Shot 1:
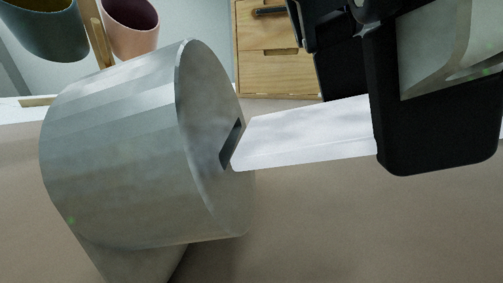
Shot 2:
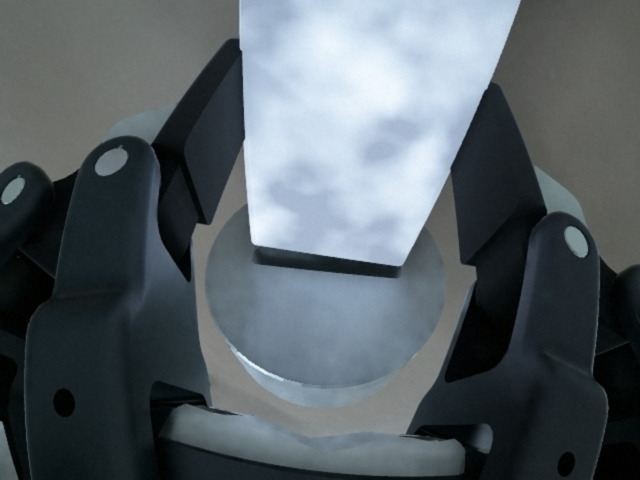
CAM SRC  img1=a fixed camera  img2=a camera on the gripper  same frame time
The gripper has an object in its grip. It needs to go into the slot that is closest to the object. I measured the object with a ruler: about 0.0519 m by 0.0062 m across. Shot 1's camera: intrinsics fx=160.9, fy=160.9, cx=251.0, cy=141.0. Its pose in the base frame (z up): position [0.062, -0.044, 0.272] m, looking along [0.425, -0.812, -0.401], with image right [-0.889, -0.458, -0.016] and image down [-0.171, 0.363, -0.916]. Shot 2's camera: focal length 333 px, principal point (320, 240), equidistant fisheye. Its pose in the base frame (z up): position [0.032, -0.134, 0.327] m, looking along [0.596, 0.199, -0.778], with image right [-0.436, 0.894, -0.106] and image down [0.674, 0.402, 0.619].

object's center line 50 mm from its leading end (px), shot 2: (354, 123)

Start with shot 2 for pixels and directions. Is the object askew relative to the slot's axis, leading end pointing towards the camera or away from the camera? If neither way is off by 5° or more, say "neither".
neither
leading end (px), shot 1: (243, 137)

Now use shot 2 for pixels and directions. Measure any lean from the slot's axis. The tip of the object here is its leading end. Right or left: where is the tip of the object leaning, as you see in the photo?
left
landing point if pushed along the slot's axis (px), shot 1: (234, 139)

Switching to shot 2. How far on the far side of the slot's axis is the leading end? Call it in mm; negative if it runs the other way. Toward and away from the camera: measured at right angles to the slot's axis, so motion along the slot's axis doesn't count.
1.9
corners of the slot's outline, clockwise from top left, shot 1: (238, 116), (241, 126), (224, 172), (217, 156)
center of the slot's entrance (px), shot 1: (233, 136)
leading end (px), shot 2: (328, 251)
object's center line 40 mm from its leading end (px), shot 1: (331, 122)
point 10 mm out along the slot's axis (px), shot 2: (327, 246)
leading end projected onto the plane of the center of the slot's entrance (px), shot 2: (327, 258)
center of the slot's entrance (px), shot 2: (326, 263)

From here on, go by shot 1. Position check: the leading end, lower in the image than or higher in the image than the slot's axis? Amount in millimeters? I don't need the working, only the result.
lower, 1.9 mm

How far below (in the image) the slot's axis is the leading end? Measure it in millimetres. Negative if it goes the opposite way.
1.9
